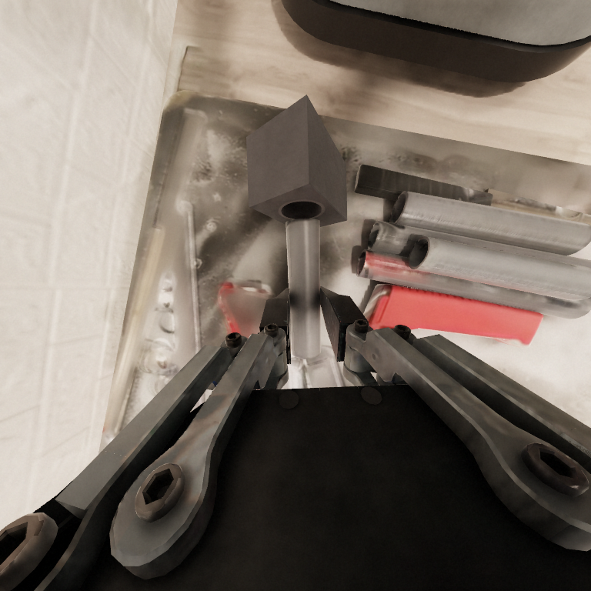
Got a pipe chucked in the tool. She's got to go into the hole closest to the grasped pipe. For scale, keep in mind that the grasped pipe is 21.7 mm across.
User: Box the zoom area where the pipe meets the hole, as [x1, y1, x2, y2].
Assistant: [240, 170, 440, 370]
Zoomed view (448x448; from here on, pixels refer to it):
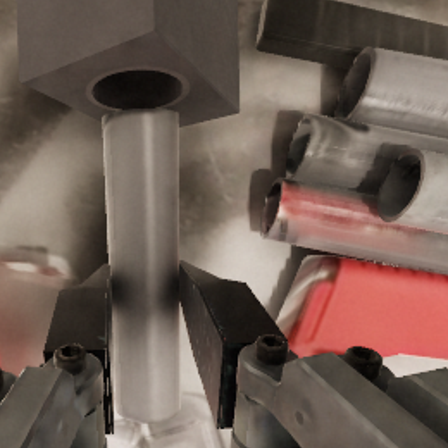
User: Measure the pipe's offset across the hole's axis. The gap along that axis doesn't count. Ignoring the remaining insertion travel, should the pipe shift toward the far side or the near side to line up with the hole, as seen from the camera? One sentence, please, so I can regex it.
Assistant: It should shift toward the near side.
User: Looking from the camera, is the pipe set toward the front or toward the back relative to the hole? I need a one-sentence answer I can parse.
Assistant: It is set toward the back.
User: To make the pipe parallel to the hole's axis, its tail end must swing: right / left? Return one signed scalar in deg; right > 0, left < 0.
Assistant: 0
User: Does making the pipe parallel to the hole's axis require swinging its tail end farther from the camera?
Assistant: No
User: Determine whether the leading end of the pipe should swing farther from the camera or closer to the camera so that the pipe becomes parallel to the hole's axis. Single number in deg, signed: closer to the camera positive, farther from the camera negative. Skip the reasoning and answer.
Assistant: -11
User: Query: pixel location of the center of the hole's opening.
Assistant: x=137, y=92
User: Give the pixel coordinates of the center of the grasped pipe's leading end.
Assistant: x=140, y=116
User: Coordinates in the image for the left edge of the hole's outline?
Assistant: x=92, y=94
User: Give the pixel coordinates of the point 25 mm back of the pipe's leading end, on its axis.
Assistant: x=142, y=204
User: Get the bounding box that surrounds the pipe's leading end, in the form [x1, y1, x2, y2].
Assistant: [102, 108, 178, 122]
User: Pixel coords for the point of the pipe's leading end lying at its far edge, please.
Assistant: x=140, y=122
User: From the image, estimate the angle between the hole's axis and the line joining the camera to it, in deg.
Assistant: 67
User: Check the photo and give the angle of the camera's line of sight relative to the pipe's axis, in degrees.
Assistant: 80
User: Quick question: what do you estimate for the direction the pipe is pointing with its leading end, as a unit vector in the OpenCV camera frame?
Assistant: [-0.04, -0.98, -0.21]
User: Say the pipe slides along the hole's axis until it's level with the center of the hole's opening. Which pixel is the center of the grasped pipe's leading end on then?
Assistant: x=139, y=95
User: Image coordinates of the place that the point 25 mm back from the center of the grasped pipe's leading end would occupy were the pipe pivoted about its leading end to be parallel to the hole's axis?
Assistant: x=142, y=203
